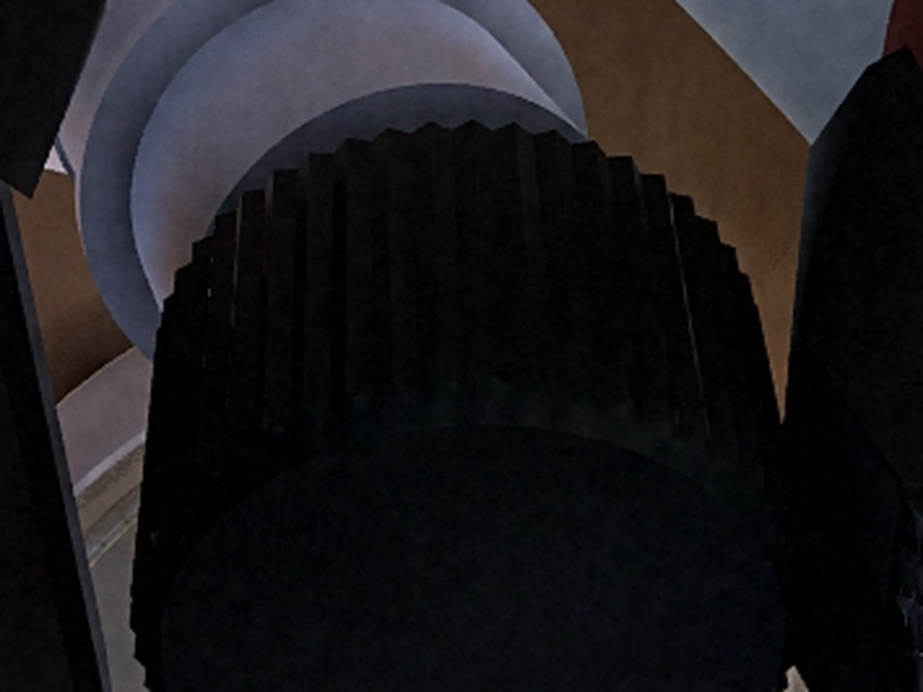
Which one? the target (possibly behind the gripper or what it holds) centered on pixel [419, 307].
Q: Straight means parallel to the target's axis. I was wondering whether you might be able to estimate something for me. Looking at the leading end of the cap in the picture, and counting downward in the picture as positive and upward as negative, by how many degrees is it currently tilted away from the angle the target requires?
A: -15°
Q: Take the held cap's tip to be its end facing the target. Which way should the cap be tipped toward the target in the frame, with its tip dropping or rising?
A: dropping
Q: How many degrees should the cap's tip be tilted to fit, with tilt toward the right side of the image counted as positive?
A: -14°
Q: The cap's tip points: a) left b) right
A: b
